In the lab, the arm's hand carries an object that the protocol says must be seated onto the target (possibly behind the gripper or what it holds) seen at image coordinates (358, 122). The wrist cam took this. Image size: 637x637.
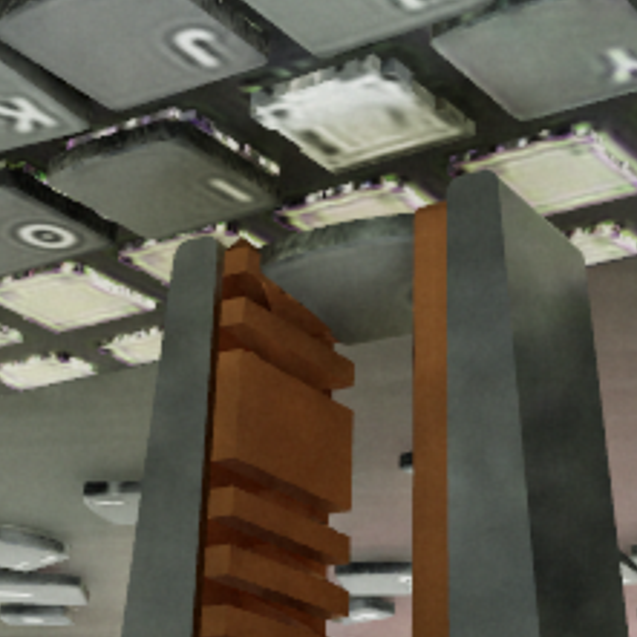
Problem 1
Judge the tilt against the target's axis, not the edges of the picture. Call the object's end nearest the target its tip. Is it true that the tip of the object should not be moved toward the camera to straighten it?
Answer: No
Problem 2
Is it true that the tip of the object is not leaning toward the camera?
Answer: Yes
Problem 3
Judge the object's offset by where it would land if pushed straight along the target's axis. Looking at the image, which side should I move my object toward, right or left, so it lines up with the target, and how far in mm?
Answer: Left, 2 mm
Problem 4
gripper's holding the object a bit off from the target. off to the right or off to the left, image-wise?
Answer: to the right
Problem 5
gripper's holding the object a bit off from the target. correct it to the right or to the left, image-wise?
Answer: to the left
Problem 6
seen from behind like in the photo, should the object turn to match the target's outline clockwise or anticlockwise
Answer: anticlockwise
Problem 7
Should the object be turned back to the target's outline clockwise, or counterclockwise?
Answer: counterclockwise
